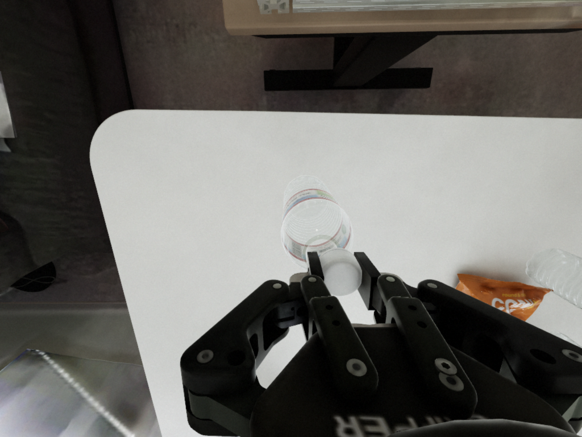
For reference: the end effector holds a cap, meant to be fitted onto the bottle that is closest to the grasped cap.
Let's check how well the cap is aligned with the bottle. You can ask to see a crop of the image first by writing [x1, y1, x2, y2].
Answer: [260, 190, 370, 300]
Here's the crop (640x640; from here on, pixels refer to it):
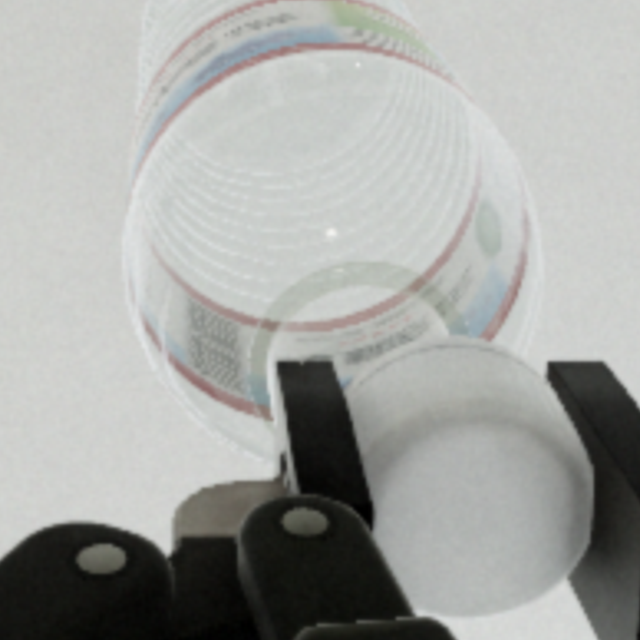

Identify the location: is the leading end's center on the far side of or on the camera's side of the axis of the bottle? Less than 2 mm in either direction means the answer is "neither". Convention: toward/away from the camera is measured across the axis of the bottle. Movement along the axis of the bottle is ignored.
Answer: Far side

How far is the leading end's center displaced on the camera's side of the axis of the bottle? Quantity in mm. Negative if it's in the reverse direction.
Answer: -2.5

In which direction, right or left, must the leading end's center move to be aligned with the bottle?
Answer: Left

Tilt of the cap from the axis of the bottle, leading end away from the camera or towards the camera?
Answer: Away

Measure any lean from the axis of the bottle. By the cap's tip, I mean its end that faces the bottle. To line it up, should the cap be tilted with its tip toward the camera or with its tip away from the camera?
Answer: Tilt it 3° with its tip toward the camera.

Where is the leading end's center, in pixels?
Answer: (444, 447)

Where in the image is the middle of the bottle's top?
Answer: (361, 370)

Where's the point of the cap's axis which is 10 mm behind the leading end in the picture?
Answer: (461, 491)

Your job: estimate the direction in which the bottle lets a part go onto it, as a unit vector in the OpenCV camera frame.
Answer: [-0.01, -0.33, 0.94]

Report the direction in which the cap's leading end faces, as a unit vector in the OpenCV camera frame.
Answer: [0.00, -0.29, 0.96]

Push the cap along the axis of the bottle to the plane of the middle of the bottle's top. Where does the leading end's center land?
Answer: (417, 371)

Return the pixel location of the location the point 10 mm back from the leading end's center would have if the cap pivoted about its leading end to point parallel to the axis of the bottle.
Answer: (462, 495)
